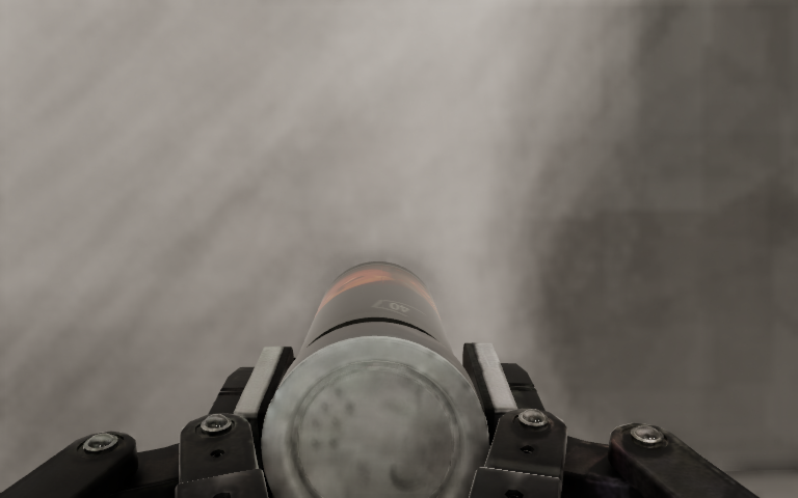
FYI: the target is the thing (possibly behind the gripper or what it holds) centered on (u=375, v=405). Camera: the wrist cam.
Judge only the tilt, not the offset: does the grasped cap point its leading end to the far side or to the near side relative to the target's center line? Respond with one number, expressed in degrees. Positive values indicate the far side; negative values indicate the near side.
1

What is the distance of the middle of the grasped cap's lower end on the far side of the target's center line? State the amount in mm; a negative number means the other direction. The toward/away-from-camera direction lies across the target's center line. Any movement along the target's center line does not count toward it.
-3.4

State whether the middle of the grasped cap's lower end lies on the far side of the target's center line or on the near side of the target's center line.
near side
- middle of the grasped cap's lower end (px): [376, 423]
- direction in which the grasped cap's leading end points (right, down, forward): [-0.01, -0.12, 0.99]
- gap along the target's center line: 18.5 mm
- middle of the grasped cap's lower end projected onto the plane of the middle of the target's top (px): [377, 391]
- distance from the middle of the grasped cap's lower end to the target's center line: 3.4 mm
